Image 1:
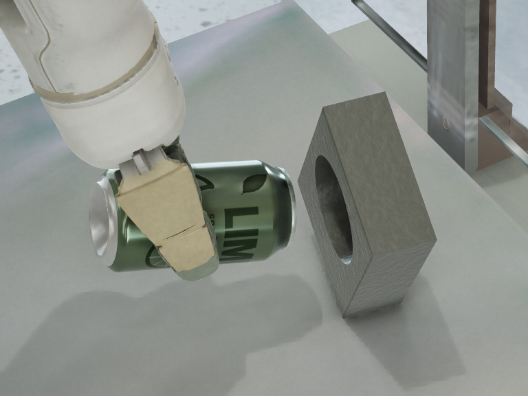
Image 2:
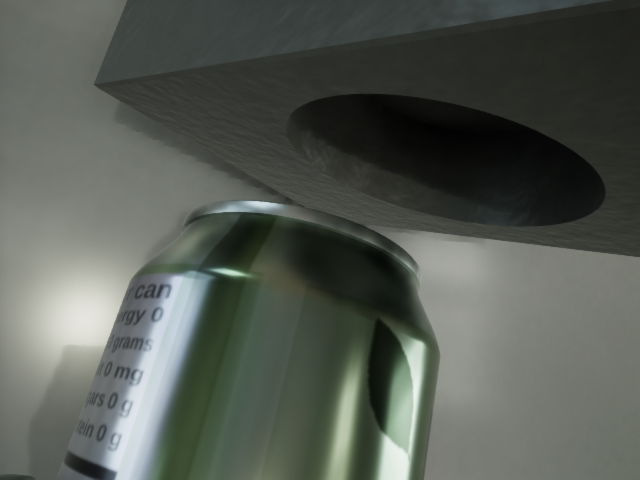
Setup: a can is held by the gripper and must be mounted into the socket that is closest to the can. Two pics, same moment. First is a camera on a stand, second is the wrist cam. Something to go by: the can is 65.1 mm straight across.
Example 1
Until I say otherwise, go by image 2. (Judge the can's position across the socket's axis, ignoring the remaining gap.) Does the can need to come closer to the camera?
No.
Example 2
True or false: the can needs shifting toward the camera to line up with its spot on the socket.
False
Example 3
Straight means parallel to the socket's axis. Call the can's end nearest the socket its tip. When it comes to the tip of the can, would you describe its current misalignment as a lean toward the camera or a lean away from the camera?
Away
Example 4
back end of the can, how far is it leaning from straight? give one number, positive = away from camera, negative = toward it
-12°
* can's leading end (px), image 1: (282, 208)
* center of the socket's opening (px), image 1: (333, 209)
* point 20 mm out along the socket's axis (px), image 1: (303, 217)
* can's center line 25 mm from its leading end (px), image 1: (245, 211)
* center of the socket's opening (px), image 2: (433, 173)
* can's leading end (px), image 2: (302, 256)
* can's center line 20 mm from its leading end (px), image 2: (280, 343)
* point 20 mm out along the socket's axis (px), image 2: (410, 256)
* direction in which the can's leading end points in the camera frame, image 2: [0.22, -0.90, 0.37]
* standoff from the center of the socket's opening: 27.1 mm
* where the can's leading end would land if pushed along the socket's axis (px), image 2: (336, 145)
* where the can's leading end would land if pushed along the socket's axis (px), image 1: (322, 198)
